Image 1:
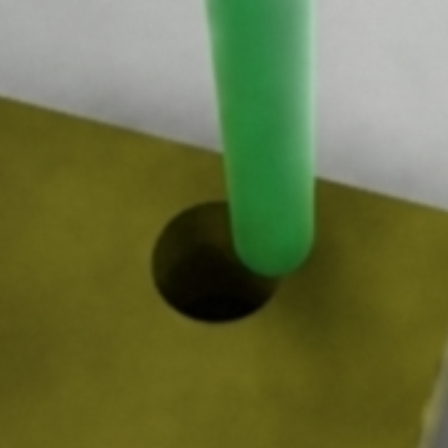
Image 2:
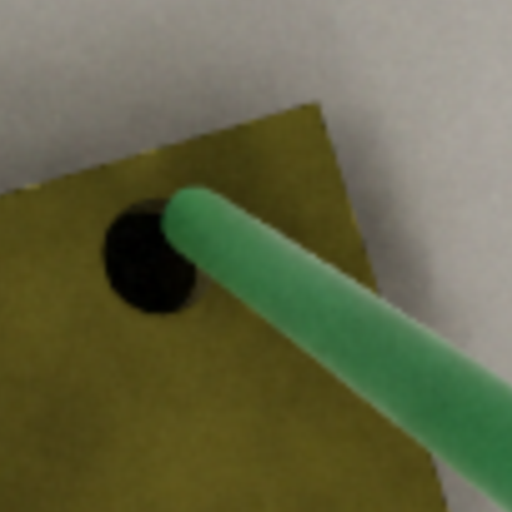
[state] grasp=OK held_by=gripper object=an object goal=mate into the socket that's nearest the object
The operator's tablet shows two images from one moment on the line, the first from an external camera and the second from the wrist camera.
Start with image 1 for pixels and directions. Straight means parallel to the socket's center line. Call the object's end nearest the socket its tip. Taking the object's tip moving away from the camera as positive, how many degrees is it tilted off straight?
17°
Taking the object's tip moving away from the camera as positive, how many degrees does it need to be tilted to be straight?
-17°
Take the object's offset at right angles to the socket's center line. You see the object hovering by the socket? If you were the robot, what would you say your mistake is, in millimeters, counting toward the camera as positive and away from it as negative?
-1 mm
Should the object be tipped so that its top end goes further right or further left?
right
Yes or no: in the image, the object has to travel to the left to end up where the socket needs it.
Yes
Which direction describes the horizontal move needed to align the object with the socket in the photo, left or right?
Left
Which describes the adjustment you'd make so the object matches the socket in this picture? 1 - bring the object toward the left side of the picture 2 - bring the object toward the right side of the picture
1
